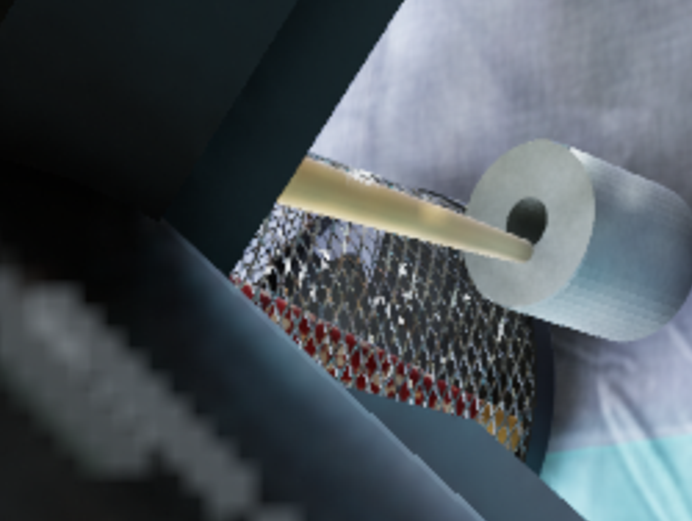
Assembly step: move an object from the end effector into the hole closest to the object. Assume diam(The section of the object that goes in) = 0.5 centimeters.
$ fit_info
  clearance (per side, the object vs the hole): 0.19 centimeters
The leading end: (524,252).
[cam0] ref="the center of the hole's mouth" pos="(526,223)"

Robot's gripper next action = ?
Tilt the object's tail end 16 deg to the far side, pivoting on its leading end. Move the object 5 mm toward the top of the picture and 6 mm to the far side. Then push it straight in.
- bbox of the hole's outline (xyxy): [505, 196, 547, 249]
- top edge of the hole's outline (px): (535,197)
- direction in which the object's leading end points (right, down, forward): [0.43, 0.13, 0.89]
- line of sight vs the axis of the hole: 42 deg
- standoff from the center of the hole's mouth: 5 mm
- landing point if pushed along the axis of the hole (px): (543,258)
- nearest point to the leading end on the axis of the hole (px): (507,216)
